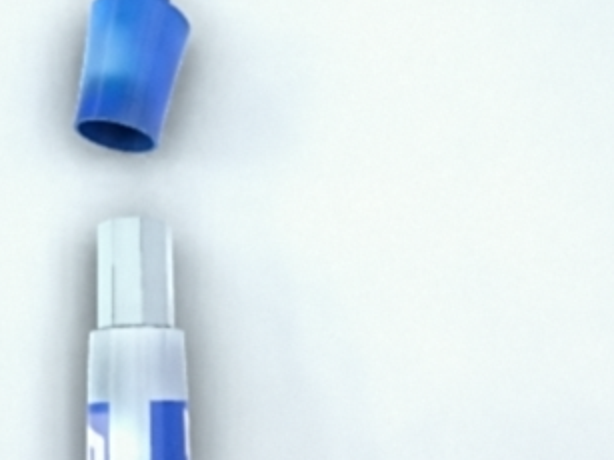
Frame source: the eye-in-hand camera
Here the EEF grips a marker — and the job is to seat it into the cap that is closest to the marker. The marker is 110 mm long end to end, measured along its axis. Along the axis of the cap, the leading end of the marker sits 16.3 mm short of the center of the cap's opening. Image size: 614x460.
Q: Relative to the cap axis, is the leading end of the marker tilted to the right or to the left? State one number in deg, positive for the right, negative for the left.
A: -12
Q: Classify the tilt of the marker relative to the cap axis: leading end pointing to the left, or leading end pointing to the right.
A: left
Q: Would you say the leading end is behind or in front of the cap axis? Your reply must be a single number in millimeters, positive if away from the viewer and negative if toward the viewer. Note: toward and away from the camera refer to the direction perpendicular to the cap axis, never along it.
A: -2.8
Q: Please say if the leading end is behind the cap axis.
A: no
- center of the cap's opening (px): (116, 136)
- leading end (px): (135, 226)
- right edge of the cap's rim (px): (154, 145)
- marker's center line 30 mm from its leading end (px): (137, 398)
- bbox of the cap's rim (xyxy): [77, 119, 154, 151]
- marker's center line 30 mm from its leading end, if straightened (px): (100, 395)
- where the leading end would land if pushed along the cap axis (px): (153, 139)
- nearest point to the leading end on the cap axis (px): (97, 221)
